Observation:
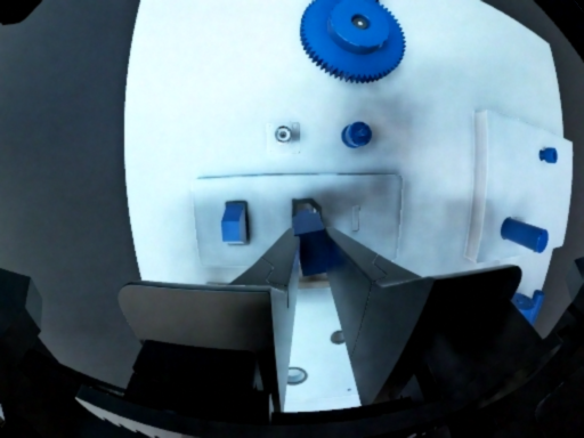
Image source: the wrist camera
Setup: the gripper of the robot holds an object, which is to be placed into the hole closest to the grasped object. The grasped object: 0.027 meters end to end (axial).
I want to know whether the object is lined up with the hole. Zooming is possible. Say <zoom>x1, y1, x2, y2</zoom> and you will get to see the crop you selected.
<zoom>240, 150, 360, 270</zoom>
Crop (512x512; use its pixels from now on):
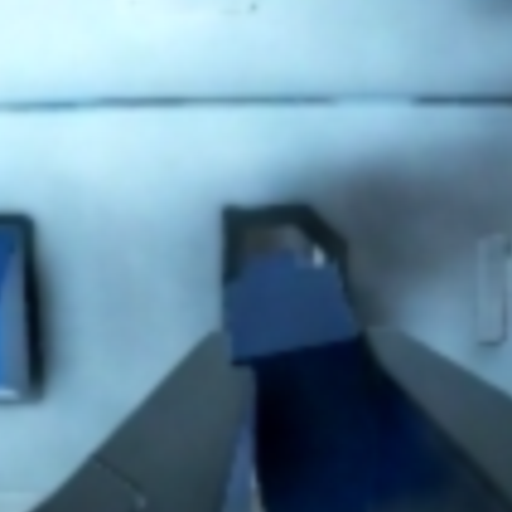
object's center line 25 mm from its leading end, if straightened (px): (312, 378)
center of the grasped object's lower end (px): (288, 314)
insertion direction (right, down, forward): [-0.03, -0.22, 0.98]
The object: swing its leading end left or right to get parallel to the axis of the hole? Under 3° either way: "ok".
ok
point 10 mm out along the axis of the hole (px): (292, 319)
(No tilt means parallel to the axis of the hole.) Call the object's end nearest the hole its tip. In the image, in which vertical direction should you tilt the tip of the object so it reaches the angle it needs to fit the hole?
Down
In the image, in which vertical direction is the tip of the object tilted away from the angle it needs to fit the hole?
Up
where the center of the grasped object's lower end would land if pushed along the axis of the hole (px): (281, 297)
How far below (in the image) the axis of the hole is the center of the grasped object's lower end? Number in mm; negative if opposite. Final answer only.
0
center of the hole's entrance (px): (285, 300)
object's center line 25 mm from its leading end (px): (309, 434)
